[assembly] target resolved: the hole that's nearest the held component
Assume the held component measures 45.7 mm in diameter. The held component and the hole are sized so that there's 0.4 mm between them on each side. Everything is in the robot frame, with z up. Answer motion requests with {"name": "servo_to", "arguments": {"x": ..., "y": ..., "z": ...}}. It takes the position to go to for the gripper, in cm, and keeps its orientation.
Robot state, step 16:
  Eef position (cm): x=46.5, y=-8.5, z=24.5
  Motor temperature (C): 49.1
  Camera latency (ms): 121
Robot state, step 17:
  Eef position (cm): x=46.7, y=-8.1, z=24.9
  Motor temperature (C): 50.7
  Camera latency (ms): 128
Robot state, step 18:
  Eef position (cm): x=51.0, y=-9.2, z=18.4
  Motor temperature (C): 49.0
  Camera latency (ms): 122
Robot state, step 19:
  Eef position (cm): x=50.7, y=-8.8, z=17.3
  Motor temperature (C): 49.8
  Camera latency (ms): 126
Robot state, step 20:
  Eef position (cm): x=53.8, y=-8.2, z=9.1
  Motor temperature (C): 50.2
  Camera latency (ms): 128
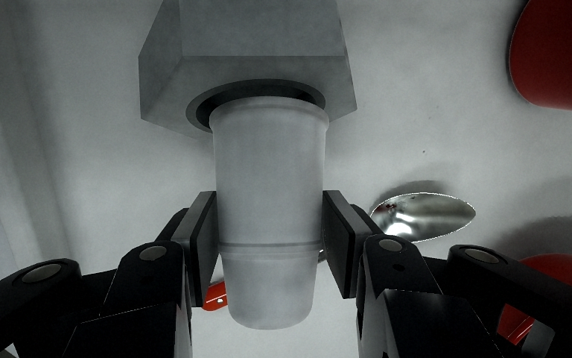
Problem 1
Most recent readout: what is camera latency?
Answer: 128 ms
